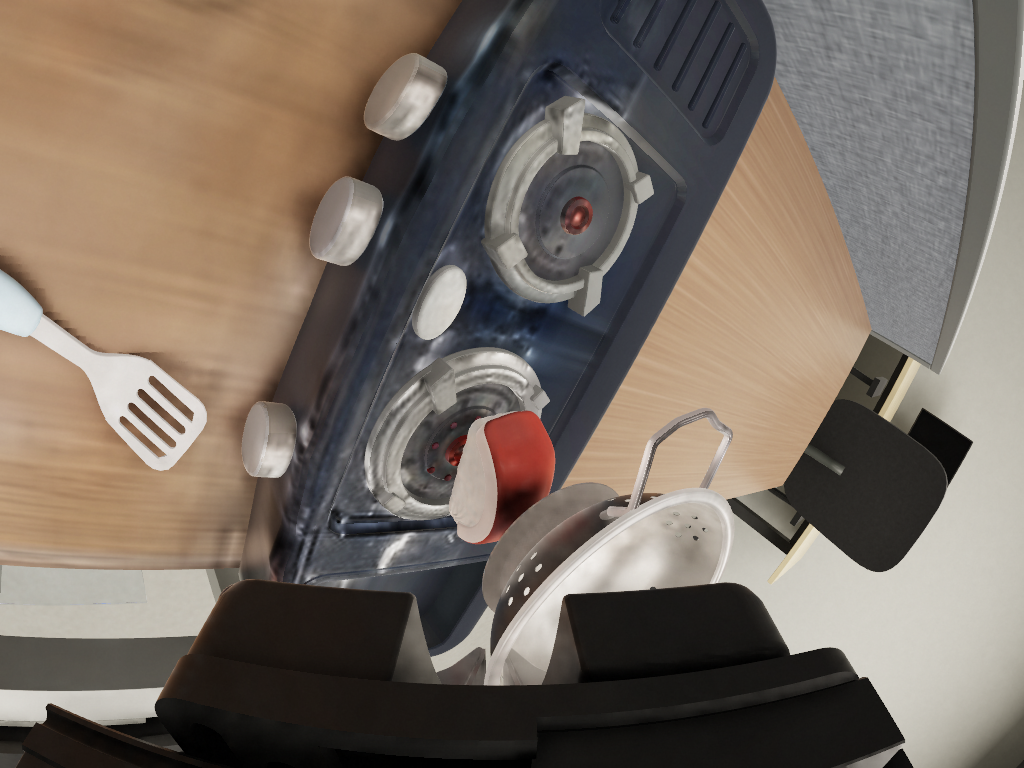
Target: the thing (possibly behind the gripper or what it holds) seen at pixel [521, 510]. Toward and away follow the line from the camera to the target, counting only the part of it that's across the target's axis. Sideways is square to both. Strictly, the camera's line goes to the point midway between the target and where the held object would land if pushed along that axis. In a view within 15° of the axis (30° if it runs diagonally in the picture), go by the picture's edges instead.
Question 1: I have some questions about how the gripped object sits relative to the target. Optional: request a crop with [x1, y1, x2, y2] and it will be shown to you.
[420, 400, 660, 640]
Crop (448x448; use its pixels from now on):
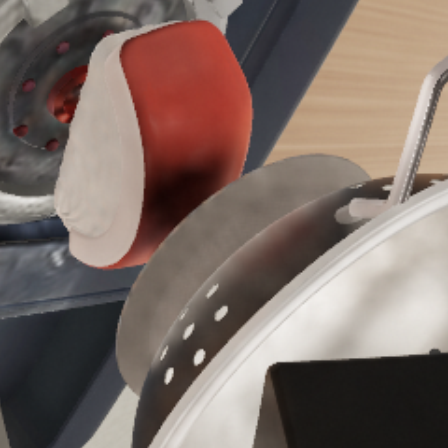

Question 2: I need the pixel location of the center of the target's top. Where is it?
(190, 206)

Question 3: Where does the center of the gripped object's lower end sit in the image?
(255, 288)

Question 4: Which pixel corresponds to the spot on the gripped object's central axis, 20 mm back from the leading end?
(319, 353)

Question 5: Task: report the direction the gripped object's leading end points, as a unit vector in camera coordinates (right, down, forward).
[-0.51, -0.37, 0.78]

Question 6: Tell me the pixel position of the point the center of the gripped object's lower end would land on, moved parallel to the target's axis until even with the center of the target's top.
(189, 219)

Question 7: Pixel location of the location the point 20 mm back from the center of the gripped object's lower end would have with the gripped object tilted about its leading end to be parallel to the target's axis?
(326, 359)

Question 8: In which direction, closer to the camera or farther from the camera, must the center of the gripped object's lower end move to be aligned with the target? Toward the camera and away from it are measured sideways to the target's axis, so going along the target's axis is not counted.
closer

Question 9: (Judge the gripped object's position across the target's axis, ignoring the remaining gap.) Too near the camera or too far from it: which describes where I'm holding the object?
Too far from it.

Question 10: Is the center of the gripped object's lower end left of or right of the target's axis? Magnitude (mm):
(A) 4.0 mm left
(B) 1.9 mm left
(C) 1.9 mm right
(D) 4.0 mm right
B

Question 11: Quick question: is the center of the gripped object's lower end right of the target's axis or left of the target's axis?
left

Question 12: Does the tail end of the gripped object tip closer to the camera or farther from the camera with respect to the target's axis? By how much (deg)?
closer, 11°

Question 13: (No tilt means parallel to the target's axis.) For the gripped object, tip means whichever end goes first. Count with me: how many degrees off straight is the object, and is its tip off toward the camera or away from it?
11 degrees, away from the camera.

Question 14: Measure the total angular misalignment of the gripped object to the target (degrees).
11°
